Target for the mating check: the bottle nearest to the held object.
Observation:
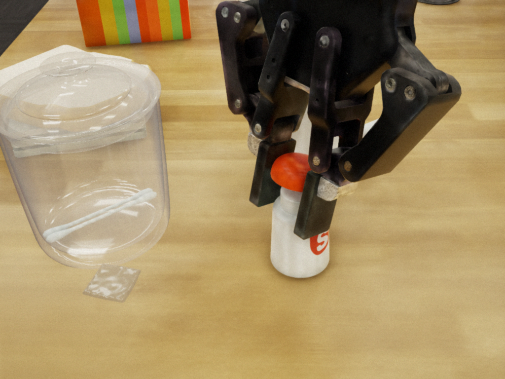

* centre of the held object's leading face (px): (297, 179)
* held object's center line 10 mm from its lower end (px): (301, 162)
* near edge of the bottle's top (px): (300, 202)
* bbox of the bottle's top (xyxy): [280, 177, 321, 202]
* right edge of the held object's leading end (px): (325, 183)
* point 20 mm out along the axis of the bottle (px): (301, 158)
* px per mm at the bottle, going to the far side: 1.1
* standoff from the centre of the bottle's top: 8 mm
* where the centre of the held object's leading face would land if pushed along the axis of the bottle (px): (297, 191)
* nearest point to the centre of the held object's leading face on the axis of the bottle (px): (300, 177)
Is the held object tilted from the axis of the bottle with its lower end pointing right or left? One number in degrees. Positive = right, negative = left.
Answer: -10
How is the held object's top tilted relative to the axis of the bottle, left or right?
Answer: right
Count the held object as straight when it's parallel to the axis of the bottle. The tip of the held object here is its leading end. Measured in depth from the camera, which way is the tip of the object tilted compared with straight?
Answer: Toward the camera
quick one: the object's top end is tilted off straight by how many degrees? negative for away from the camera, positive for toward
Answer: -9°
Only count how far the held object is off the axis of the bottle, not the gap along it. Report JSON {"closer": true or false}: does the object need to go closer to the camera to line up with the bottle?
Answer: {"closer": false}
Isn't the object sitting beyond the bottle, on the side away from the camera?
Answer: No
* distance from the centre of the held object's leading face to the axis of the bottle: 2 mm
